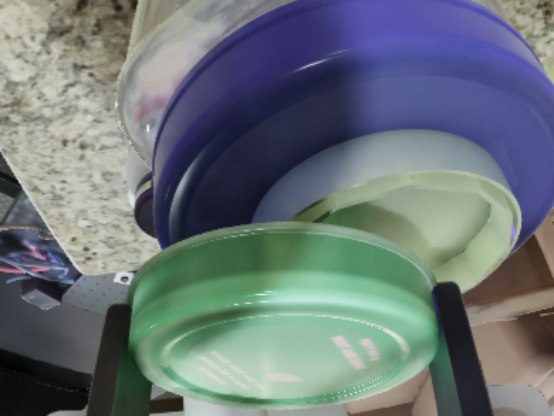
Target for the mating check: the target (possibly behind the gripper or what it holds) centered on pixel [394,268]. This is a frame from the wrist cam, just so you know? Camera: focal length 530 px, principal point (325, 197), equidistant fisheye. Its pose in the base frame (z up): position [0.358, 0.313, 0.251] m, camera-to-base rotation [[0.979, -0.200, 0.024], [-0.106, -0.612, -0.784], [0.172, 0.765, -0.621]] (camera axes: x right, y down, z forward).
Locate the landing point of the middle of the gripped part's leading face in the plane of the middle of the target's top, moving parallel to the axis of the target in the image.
(279, 290)

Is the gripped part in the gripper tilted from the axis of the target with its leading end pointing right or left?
Right

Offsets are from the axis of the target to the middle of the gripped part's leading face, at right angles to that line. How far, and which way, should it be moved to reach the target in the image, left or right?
28.1 mm right

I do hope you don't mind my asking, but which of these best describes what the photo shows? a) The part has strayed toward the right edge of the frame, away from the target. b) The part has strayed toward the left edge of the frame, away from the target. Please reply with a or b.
b

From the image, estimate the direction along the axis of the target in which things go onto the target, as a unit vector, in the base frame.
[0.00, 0.00, -1.00]

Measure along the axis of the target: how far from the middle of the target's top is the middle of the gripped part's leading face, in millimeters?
5.8 mm

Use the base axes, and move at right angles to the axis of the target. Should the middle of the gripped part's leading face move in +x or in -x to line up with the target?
+x

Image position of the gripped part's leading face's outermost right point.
(436, 291)

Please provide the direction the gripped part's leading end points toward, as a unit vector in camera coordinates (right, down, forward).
[-0.07, -0.78, 0.62]

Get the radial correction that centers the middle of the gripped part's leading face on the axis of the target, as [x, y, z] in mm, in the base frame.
[28.1, -1.0, 0.0]

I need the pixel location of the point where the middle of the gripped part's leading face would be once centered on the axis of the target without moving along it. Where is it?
(399, 288)

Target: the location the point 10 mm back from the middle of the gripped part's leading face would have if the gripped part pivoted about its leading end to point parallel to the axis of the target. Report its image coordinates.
(288, 349)

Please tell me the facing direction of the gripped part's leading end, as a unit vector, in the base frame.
[0.10, 0.00, -0.99]

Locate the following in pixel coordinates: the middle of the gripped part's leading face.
(283, 311)

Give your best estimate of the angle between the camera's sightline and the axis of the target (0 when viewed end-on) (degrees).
61
